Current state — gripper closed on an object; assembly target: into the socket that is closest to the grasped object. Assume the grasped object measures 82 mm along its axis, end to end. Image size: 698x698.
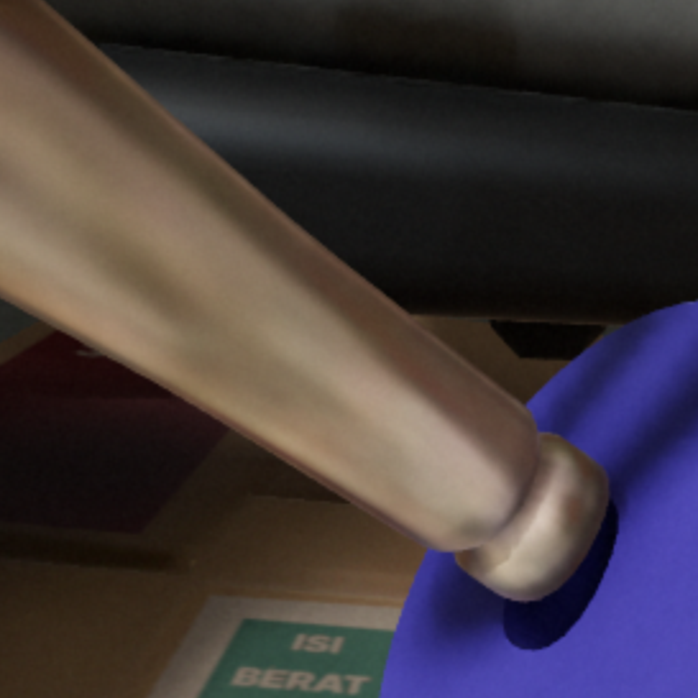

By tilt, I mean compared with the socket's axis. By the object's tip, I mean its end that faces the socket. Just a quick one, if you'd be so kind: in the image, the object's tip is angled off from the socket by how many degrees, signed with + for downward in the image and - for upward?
+3°
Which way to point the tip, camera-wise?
Toward the camera.
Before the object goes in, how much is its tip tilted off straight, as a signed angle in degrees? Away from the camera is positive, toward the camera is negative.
+8°
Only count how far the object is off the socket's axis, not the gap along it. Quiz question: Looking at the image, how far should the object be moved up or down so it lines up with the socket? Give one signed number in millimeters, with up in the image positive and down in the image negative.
-3 mm
